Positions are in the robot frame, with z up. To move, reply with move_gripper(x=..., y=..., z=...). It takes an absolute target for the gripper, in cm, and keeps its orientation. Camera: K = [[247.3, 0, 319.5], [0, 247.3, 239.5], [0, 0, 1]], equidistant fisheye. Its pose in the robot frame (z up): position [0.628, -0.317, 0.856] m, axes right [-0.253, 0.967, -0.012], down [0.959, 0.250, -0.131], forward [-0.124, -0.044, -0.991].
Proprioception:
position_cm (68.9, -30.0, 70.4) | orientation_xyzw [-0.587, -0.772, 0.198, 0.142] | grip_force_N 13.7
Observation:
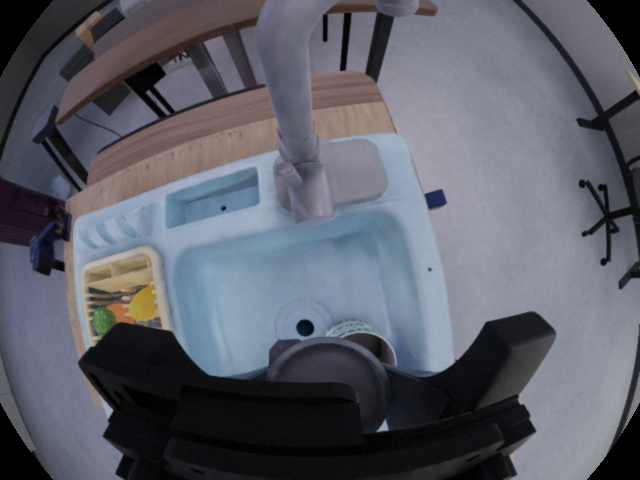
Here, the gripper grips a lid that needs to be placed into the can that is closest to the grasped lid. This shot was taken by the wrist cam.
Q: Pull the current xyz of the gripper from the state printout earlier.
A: (68.9, -30.0, 70.4)
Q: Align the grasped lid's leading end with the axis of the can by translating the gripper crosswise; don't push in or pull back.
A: move_gripper(x=69.3, y=-27.1, z=70.4)
